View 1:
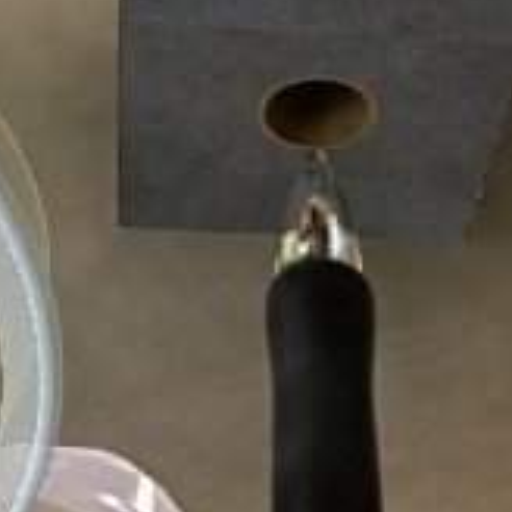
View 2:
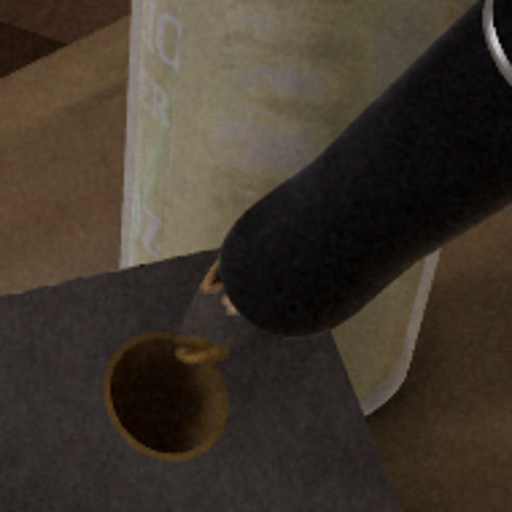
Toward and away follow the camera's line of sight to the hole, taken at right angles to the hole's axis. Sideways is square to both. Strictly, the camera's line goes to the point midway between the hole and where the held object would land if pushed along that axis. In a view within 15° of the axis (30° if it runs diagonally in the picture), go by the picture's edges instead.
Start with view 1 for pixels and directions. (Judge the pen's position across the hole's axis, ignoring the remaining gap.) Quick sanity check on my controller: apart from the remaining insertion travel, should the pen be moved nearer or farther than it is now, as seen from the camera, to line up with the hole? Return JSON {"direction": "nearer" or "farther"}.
{"direction": "farther"}
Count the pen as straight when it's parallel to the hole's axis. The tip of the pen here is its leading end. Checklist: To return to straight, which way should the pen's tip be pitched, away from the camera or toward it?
The tip should be pitched 3.5° toward the camera.
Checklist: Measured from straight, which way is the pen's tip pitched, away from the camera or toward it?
The tip is pitched 3.5° away from the camera.
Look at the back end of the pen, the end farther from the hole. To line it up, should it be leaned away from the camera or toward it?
Away
